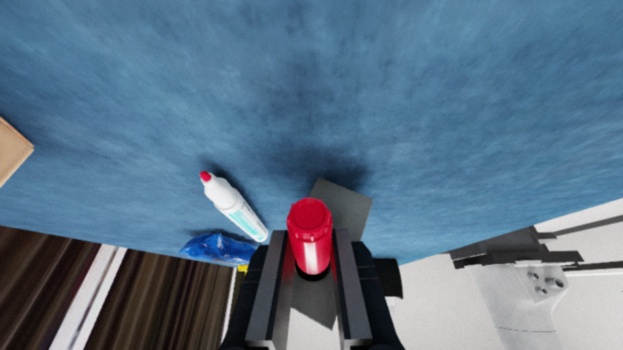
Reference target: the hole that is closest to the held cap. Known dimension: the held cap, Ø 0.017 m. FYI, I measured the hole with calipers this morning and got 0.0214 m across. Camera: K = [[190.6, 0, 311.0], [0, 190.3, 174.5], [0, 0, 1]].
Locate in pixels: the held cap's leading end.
(313, 256)
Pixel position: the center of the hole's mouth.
(312, 257)
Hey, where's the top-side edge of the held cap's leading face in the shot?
(313, 239)
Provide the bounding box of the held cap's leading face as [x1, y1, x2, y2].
[296, 239, 329, 274]
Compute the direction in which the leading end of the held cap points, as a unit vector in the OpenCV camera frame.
[0.04, 0.65, 0.76]
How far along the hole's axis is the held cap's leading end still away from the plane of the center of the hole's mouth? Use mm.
Can't tell exactly when looking along the axis: probably 0 to 5 mm. A look from the side would settle it.
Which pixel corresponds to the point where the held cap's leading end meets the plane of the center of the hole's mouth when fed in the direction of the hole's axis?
(312, 257)
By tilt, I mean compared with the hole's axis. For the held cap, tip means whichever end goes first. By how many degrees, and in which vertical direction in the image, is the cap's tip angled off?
10° down
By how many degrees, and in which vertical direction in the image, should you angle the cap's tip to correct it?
10° up
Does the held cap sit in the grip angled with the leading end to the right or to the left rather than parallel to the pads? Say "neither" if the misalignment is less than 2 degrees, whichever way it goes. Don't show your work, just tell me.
neither
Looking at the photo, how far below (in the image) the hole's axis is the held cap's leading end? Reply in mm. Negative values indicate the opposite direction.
-0.4
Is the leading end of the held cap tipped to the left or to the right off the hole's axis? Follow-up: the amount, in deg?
3 degrees right
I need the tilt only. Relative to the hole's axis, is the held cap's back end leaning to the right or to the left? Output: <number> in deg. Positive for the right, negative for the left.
-3
